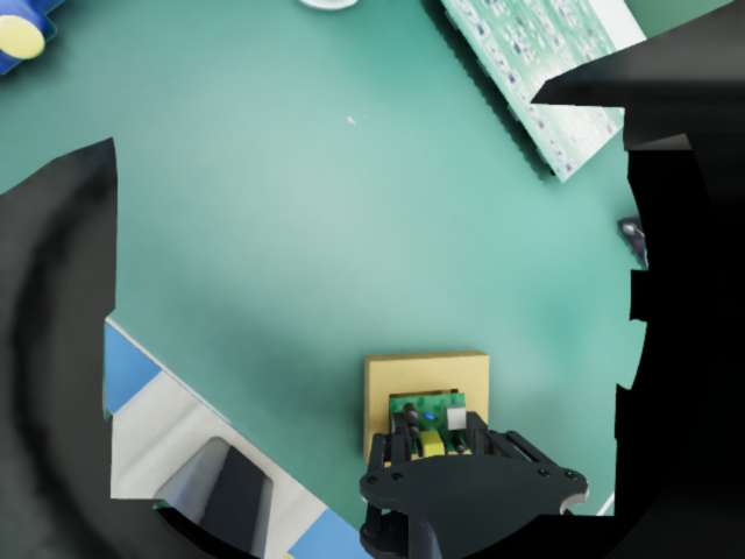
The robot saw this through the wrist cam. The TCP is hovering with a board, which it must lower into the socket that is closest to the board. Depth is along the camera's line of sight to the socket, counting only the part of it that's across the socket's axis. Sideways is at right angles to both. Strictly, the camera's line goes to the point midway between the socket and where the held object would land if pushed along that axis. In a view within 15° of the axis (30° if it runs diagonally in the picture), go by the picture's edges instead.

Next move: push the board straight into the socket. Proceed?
No. Swing the board's rear end 7.2° to the right and 9.4° away from the viewer, pivoting on its leading end. Turn it 3.8° clockwise, as seen from its rear end. Then slide it straight in.
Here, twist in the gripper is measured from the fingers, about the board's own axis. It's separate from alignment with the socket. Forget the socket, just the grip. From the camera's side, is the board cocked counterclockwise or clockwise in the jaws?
counterclockwise
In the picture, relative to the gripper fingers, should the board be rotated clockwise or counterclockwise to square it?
It should be rotated clockwise.
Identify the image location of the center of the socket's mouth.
(424, 418)
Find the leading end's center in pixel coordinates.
(428, 423)
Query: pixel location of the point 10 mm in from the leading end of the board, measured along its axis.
(432, 431)
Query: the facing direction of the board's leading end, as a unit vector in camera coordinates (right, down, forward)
[-0.02, 0.02, 1.00]
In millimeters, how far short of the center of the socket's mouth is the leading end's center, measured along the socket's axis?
7.5 mm
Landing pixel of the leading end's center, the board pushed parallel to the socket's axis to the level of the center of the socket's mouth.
(424, 418)
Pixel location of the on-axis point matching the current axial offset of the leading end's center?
(428, 424)
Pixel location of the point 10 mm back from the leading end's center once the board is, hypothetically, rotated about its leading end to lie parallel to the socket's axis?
(435, 431)
